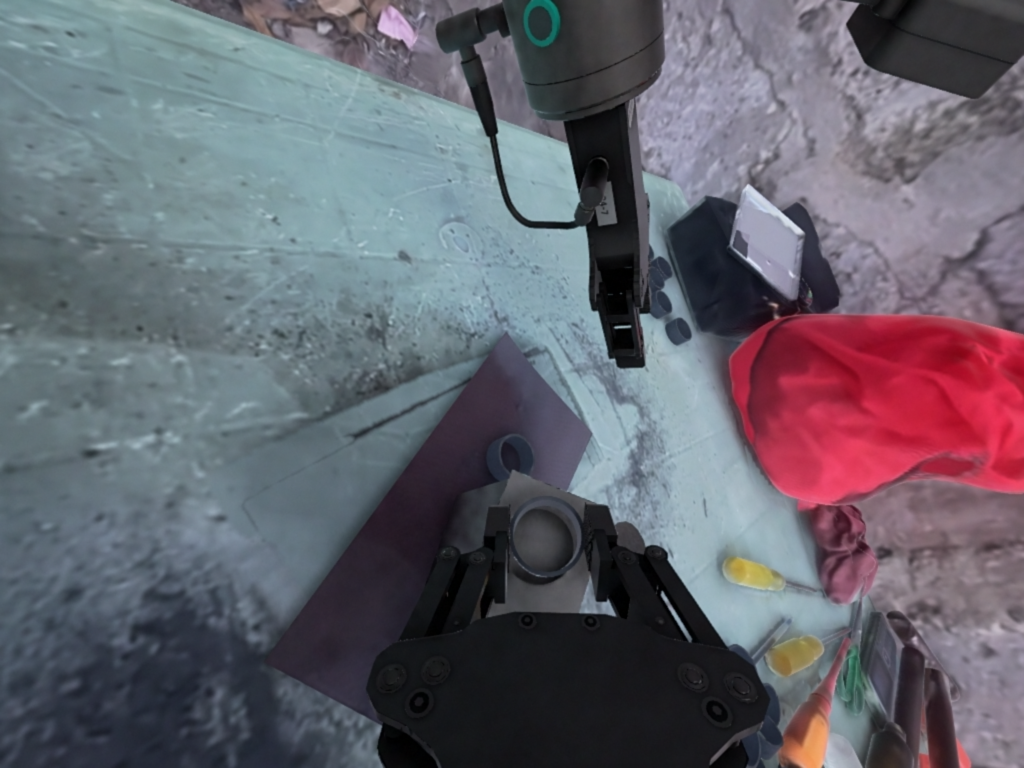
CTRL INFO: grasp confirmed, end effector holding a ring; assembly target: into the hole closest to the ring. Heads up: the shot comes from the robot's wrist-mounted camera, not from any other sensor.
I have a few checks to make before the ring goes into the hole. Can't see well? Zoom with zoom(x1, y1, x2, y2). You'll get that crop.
zoom(470, 490, 620, 640)
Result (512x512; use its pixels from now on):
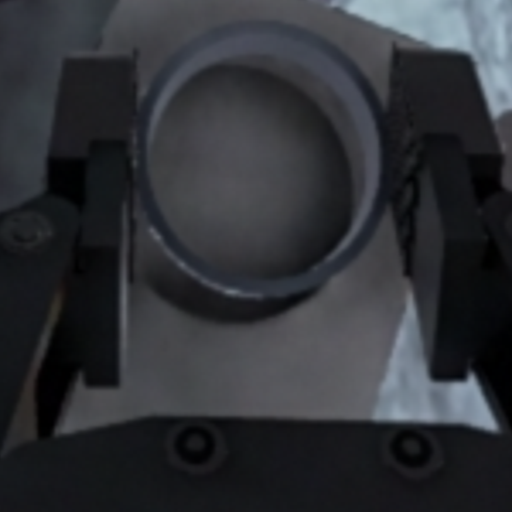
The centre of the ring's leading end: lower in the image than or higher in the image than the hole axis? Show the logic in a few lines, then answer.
Leading end at (257, 164), hole at (233, 184)
Gap along the axis ≈ 10.3 mm
Pushed straight in, it lands at (253, 172)
Its miss has a component of 11.7 px toward the top of the picture
Scale that way ≈ 8.29 px/mm
Offset = 11.7 / 8.29 = 1.4 mm
=> higher
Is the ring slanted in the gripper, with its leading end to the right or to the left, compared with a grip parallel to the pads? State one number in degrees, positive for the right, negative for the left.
0
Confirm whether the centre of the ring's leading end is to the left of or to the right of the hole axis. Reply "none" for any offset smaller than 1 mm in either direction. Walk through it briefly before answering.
Leading end at (257, 164), hole at (233, 184)
Gap along the axis ≈ 10.3 mm
Pushed straight in, it lands at (253, 172)
Its miss has a component of 20.2 px to the right
Scale that way ≈ 7.81 px/mm
Offset = 20.2 / 7.81 = 2.6 mm
=> right
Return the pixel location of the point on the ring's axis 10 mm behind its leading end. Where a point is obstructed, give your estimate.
(261, 156)
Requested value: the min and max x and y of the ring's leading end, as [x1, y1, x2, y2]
[136, 40, 378, 297]
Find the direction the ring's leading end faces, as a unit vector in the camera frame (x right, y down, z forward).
[0.03, 0.42, 0.91]
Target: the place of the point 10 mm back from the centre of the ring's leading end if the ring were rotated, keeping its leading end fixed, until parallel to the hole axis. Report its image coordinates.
(261, 156)
